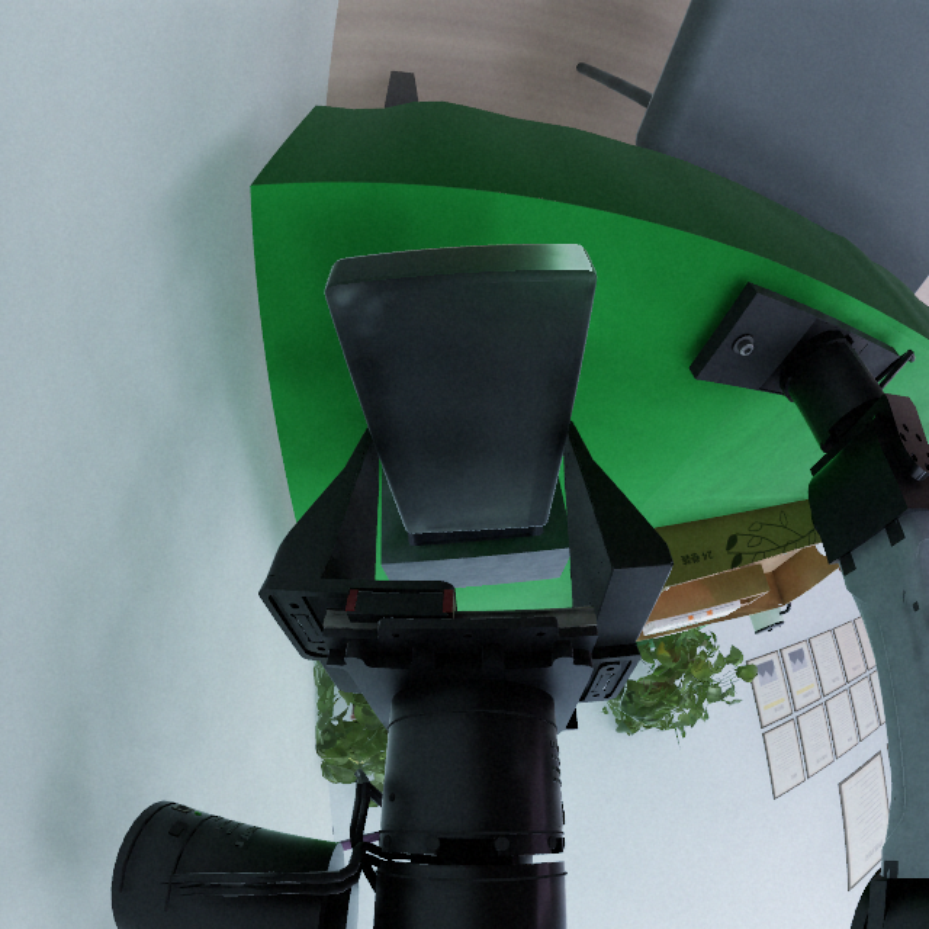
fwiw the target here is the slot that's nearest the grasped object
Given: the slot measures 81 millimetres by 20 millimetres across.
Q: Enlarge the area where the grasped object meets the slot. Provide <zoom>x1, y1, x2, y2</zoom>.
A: <zoom>250, 200, 720, 670</zoom>
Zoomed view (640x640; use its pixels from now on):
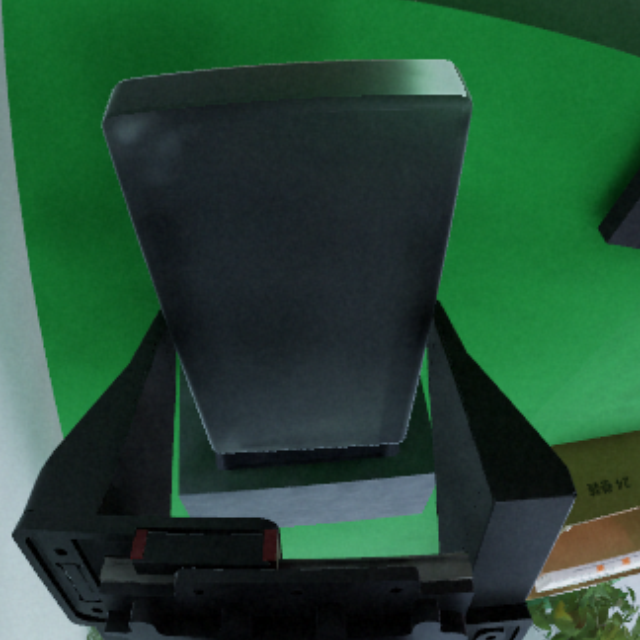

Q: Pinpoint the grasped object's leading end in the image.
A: (308, 431)

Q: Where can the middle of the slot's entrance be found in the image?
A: (307, 443)

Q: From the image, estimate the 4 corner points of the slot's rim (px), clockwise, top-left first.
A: (215, 430), (393, 415), (400, 455), (216, 470)

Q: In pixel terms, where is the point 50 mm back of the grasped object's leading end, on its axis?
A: (303, 366)

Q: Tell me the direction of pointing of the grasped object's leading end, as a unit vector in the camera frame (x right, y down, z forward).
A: [0.05, 0.55, 0.84]

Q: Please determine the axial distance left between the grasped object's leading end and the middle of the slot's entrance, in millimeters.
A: 18.0 mm

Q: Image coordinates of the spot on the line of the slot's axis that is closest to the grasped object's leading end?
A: (306, 424)

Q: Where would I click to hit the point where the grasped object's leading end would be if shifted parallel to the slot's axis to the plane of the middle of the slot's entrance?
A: (308, 449)

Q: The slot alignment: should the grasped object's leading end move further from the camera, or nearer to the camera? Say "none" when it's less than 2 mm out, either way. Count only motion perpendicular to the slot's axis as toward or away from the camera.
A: Further

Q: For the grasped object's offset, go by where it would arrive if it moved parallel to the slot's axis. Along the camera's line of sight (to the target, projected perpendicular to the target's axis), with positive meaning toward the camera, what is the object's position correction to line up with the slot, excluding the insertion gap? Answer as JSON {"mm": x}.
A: {"mm": -3.2}

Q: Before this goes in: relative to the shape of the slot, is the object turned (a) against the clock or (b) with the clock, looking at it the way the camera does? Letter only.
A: b

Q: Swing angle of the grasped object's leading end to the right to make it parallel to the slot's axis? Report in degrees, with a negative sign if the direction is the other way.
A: -1

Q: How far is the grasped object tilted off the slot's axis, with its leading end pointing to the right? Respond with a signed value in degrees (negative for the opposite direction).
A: 1
